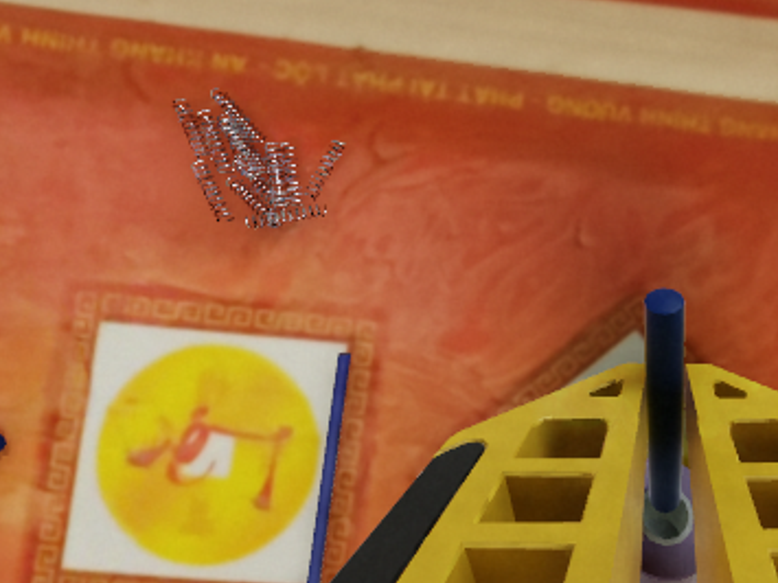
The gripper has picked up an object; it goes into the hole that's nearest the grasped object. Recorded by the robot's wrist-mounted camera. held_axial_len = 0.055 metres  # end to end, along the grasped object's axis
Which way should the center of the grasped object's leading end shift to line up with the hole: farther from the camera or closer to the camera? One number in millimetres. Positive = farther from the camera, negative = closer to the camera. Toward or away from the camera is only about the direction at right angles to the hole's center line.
-2

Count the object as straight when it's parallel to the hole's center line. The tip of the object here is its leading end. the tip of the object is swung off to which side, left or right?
right
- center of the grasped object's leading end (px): (665, 497)
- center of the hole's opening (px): (665, 513)
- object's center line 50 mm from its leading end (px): (664, 322)
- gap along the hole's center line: 2 mm
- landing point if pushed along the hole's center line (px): (664, 501)
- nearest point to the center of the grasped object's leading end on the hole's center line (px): (666, 509)
